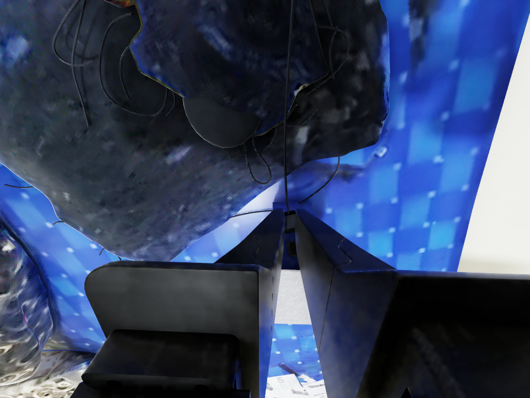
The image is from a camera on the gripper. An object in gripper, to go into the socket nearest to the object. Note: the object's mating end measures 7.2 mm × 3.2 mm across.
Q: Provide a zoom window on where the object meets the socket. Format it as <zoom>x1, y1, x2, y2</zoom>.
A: <zoom>250, 180, 350, 280</zoom>
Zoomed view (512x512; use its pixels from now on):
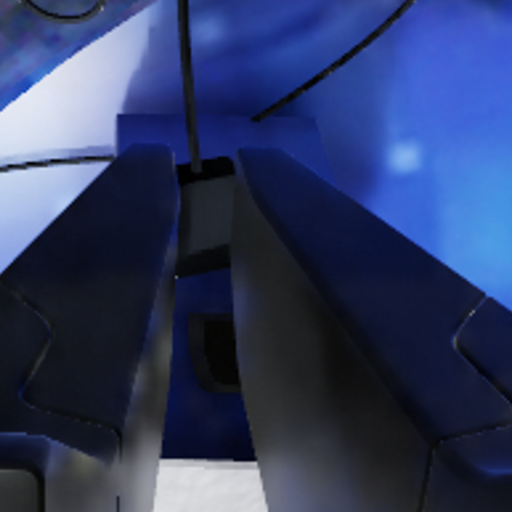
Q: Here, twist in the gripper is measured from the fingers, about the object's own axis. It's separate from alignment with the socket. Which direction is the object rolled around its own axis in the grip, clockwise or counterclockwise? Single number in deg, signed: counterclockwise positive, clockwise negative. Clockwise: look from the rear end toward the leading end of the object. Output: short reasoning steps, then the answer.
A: Across its leading end, its midline runs from [166, 273] to [232, 258]
Square in the fingers, that would run from [163, 264] to [235, 266]
So it's rolled about 22° counterclockwise
Answer: 22
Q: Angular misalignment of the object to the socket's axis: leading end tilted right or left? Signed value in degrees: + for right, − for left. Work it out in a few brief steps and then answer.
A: Leading end at [199, 265]
20 mm back along its center line: [212, 82]
If it were straight, that would be at [214, 83]
The difference has a component of 1.6 px left
At about 11.38 px/mm, that's 1.6 / 11.38 = 0.1 mm
Its rear end leans asin(0.1 / 20) = 0° that way
Answer: 0
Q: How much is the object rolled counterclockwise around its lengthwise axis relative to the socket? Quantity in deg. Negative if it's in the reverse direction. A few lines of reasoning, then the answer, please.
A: Across its leading end, its midline runs from [166, 273] to [232, 258]
Matched to the socket, that would run from [163, 265] to [235, 266]
So it's rolled about 21° counterclockwise
Answer: 21
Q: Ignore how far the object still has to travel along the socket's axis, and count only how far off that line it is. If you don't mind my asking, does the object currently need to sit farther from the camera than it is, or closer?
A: closer
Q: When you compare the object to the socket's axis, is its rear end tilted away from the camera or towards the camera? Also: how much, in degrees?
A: Away, 1 deg
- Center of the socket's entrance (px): [273, 353]
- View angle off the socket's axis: 49 deg
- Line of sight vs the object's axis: 54 deg
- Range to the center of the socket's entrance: 11.2 cm
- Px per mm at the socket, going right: 10.8
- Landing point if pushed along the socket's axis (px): [196, 309]
